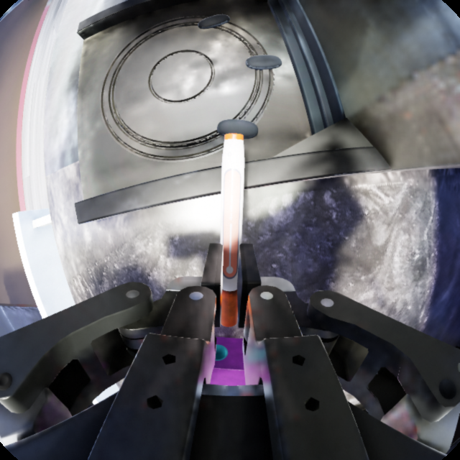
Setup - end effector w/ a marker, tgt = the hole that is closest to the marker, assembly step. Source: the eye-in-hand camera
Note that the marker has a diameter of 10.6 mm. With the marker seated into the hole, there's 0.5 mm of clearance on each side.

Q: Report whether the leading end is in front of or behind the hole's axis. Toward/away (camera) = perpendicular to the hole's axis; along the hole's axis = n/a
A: behind

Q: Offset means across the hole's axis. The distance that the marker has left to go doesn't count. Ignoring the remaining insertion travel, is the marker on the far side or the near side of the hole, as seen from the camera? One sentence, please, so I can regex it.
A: It is on the far side.

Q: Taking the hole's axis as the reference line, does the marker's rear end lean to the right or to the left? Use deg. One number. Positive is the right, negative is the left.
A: +1

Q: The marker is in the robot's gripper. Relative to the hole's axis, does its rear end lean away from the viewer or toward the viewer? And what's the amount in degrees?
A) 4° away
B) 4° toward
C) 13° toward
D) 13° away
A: A

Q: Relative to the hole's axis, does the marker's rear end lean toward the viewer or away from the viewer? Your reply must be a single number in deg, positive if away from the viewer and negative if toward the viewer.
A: +4

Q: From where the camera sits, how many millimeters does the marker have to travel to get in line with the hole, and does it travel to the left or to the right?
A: 7.0 mm, to the left

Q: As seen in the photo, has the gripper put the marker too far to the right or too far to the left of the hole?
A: It has put it too far to the right.

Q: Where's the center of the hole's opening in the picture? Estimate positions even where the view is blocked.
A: (217, 352)

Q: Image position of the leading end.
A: (228, 321)

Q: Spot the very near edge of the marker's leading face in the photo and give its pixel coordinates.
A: (228, 327)

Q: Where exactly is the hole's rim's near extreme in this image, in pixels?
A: (217, 359)

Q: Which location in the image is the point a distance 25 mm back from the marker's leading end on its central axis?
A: (229, 284)

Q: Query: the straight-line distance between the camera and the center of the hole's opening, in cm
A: 14.2 cm

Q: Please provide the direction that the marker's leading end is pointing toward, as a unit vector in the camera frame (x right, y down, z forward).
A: [-0.03, 0.96, 0.28]

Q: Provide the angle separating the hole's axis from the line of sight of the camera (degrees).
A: 37

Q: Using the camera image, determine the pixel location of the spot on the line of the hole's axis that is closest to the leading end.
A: (216, 326)

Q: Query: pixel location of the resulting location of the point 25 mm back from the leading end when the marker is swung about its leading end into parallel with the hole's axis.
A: (228, 286)

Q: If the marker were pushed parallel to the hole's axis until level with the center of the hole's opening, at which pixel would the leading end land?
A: (228, 347)
